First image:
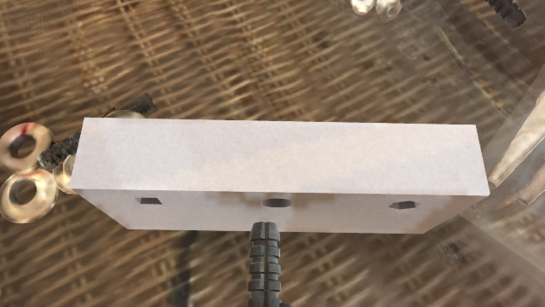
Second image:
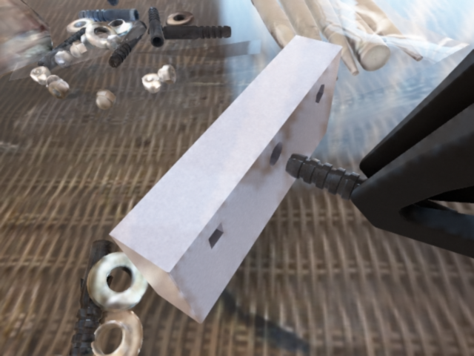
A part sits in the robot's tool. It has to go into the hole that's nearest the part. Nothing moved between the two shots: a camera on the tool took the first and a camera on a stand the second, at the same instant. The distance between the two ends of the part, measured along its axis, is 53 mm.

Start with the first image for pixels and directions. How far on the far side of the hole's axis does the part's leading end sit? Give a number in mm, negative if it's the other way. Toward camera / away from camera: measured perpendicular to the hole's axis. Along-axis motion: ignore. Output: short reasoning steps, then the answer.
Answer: The first image: leading end at x=265, y=223, hole at x=277, y=203
The second image: leading end at x=289, y=162, hole at x=276, y=154
Let g be the gap along the axis, d the offset away from the first image's camera, and s the offset to the right in the first image
s ≈ -3.6 mm
In the first image it looks 6.1 mm out along the axis: 0.96 g + 0.28 d = 6.1
In the second image it looks 1.0 mm across the axis (down is positive): 0.61 d - 0.79 s = 1.0
Solving: g = 7.2 mm, d = -3.0 mm
Answer: -3.0

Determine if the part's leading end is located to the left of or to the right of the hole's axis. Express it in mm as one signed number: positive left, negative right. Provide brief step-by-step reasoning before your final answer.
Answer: Leading end at x=265, y=223, hole at x=277, y=203
Gap along the axis ≈ 7.2 mm
Pushed straight in, it lands at x=265, y=200
Its miss has a component of 11.5 px left
Scale that way ≈ 3.23 px/mm
Offset = 11.5 / 3.23 = 3.6 mm
Answer: 3.6
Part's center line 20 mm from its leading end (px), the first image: x=264, y=294
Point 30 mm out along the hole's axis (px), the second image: x=353, y=185
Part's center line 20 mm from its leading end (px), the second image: x=343, y=183
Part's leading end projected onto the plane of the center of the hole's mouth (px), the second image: x=271, y=155
